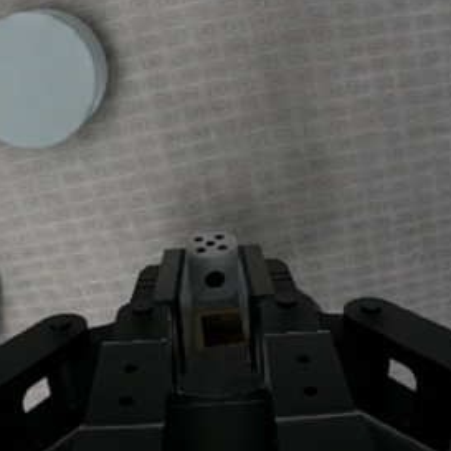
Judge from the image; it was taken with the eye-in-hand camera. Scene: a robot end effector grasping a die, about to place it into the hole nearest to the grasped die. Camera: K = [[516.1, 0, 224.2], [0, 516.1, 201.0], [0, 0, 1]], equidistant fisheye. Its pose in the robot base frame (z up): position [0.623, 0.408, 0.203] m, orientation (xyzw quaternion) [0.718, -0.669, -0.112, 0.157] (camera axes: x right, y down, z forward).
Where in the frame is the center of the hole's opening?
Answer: [227, 327]
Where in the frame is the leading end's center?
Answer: [213, 286]
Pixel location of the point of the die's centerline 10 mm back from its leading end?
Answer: [211, 261]
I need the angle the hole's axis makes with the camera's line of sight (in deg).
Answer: 53.8
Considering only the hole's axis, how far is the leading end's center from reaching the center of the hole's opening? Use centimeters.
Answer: 1.5 cm
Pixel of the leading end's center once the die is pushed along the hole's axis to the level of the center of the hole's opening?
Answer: [219, 323]
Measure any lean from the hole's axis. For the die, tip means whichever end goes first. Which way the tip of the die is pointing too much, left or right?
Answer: It points too much to the left.
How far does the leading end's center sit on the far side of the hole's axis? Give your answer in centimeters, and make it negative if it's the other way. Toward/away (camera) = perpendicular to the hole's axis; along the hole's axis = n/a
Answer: +0.4
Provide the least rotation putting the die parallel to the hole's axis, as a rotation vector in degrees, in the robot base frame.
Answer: [-1, 3, 5]
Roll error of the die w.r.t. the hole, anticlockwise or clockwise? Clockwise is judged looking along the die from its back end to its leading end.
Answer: anticlockwise
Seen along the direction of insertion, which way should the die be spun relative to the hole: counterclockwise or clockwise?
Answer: It should be spun clockwise.
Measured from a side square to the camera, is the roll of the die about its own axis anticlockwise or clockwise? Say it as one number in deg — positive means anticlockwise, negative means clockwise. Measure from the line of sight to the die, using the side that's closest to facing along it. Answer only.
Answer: +5.5
